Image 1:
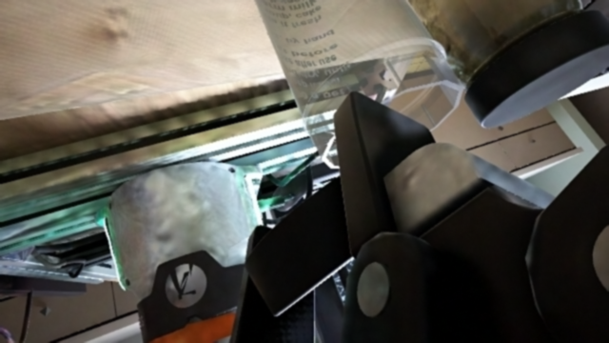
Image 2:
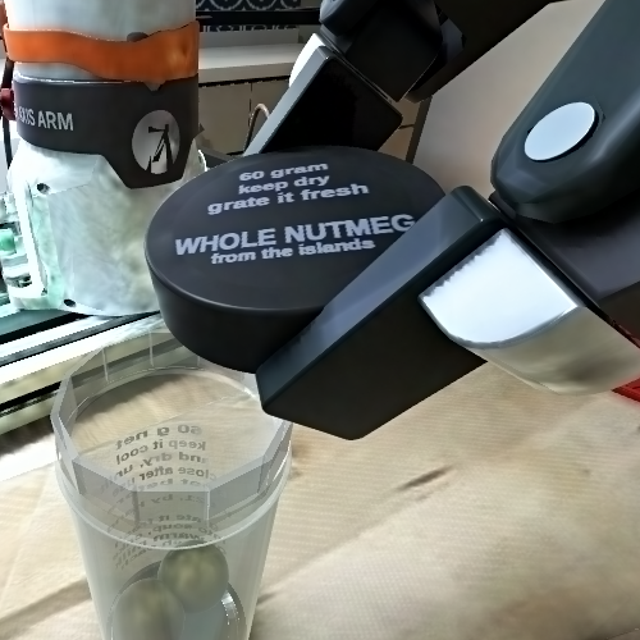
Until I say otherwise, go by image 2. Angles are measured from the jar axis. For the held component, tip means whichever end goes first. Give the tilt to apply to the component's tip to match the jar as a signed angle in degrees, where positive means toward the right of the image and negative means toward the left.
-9.2°
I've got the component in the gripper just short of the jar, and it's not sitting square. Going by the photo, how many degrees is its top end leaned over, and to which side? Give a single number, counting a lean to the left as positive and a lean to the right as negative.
9.2°
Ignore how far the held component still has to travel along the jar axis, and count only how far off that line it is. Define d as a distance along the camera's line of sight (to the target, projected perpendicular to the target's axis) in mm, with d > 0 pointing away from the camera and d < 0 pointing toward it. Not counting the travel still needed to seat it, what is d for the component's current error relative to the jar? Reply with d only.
19
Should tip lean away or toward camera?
toward
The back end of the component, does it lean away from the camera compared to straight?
No
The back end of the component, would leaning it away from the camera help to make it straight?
Yes
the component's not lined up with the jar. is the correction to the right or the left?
to the left
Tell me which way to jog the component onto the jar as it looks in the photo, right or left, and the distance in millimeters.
Left, 20 millimeters
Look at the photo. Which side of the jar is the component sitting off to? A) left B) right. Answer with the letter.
B
